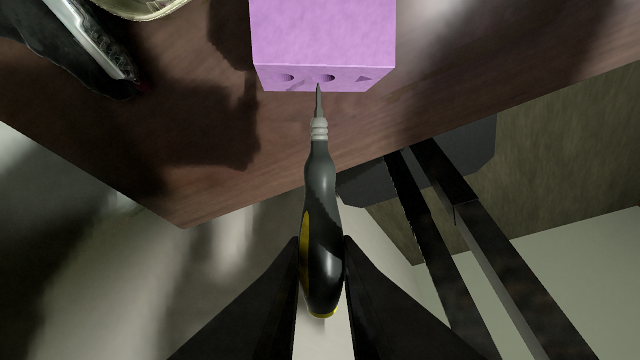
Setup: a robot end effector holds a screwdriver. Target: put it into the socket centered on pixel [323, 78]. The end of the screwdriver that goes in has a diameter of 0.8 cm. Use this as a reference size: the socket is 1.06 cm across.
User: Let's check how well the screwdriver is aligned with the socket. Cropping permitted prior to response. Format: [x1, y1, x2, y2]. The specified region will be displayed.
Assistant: [240, 30, 370, 160]
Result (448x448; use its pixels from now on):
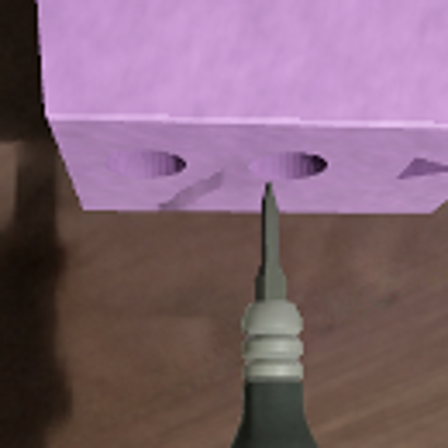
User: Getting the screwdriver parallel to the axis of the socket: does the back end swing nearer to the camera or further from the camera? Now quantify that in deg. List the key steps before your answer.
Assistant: If it were straight, the screwdriver would be seen about 73° from end-on
It's seen about 73° from end-on
Its back end leans 73 - 73 = 0°
Final answer: 0°
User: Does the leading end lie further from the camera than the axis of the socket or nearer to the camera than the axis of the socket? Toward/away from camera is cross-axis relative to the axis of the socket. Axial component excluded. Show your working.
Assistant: Leading end at [268, 182], socket at [288, 166]
Gap along the axis ≈ 4.1 mm
Pushed straight in, it lands at [267, 148]
Its miss has a component of 19.7 px nearer to the camera
Scale that way ≈ 2.76 px/mm
Offset = 19.7 / 2.76 = 7.1 mm
Final answer: Nearer
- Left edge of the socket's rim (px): [249, 168]
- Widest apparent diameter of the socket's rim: 78 px
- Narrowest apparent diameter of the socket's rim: 27 px
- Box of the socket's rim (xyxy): [249, 152, 327, 179]
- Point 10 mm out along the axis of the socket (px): [290, 243]
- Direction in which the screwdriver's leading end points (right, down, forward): [-0.02, -0.99, -0.13]
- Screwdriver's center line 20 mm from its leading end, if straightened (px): [274, 344]
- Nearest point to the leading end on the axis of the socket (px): [289, 198]
